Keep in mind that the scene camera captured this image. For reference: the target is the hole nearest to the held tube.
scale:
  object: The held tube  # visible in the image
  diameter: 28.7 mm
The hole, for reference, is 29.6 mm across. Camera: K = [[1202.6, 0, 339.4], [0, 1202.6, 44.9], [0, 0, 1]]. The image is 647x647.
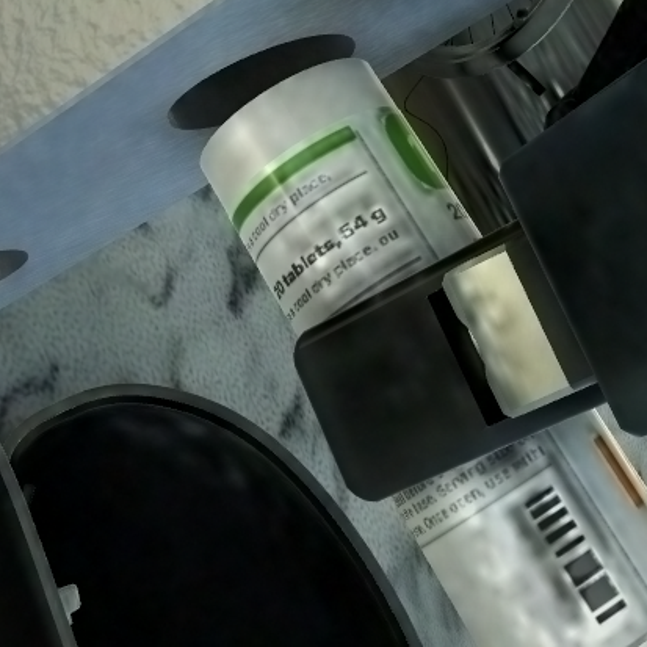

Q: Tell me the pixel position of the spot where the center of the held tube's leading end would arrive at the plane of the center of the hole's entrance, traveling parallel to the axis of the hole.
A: (271, 81)
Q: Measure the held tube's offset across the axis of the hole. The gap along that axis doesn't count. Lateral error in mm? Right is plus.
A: 1.3 mm
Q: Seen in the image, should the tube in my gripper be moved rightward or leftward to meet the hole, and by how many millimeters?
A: Leftward, 1.3 mm
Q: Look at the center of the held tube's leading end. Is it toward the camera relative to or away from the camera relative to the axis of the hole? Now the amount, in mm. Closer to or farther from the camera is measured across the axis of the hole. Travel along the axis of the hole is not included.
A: away, 0.9 mm
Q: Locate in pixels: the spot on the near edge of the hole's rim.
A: (249, 55)
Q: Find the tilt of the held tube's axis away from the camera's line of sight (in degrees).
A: 71°
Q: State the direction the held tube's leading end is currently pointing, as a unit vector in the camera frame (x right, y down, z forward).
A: [-0.51, -0.79, 0.35]
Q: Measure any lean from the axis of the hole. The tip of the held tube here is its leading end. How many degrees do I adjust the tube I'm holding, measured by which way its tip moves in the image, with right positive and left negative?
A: 8°
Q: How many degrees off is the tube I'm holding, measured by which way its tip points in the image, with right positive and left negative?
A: -8°
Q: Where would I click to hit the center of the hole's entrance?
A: (262, 83)
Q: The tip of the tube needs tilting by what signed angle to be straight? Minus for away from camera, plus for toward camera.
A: +5°
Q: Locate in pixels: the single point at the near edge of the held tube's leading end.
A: (272, 86)
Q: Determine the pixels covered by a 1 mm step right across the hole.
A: 6.9
